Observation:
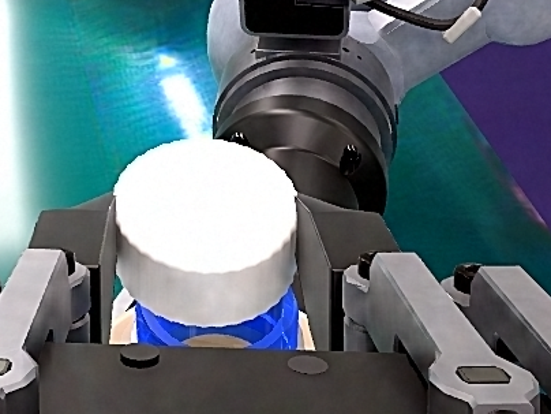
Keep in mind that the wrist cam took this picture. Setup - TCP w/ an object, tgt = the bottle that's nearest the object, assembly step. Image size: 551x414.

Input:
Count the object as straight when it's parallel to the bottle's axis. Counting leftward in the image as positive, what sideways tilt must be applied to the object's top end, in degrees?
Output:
2°
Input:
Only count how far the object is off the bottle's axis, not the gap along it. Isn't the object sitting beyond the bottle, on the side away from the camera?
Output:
Yes
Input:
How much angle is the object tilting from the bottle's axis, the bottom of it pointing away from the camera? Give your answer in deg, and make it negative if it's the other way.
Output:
1
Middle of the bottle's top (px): (216, 296)
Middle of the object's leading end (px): (204, 254)
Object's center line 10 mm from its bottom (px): (204, 217)
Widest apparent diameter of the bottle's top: 155 px
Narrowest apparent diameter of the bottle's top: 119 px
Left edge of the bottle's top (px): (139, 295)
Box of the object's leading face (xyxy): [113, 190, 296, 327]
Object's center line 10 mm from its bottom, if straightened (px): (203, 216)
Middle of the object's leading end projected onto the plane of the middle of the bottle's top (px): (204, 263)
